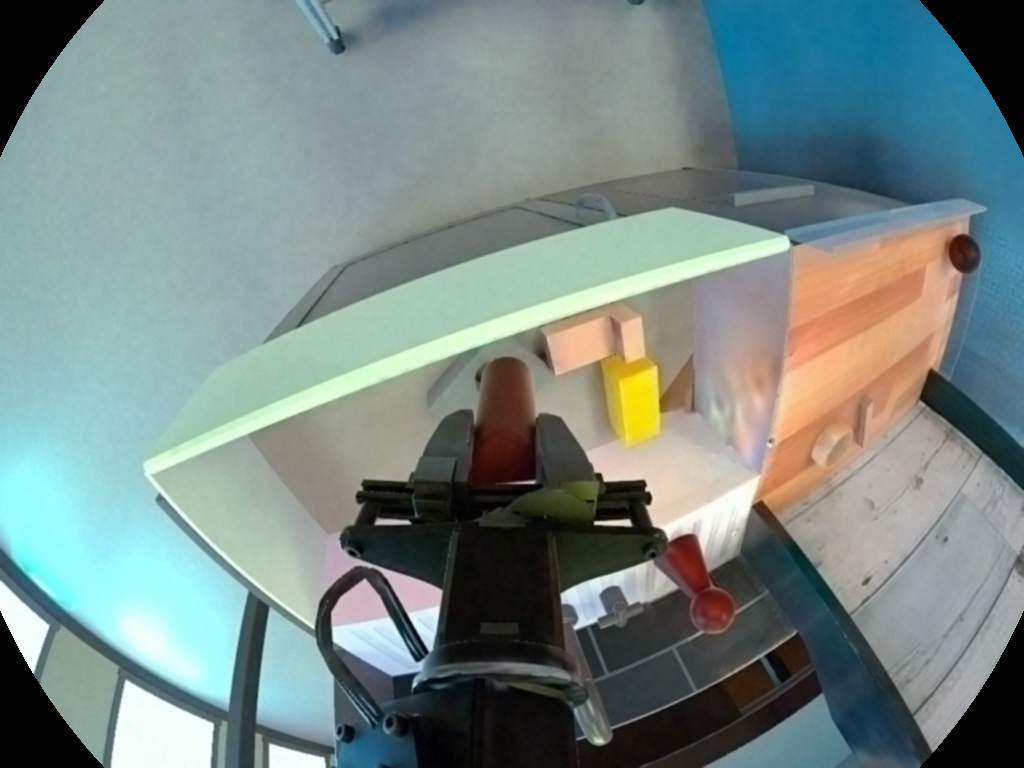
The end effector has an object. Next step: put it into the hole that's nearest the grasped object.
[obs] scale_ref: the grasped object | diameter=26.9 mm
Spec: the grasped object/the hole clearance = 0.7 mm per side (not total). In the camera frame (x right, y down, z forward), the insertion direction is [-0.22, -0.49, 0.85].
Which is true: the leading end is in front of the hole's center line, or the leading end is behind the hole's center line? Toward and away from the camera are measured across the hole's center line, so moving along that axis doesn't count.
In front
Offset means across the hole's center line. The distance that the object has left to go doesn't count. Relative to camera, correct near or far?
Far
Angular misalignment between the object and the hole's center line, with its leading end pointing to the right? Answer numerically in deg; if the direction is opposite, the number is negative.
+12
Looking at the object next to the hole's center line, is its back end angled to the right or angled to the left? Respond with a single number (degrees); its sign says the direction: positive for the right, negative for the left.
-12
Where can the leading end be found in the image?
(507, 379)
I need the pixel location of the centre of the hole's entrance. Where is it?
(498, 378)
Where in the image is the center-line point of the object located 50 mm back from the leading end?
(505, 438)
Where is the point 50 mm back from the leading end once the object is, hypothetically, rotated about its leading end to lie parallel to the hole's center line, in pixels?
(532, 436)
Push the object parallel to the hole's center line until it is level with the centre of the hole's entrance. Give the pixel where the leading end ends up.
(498, 359)
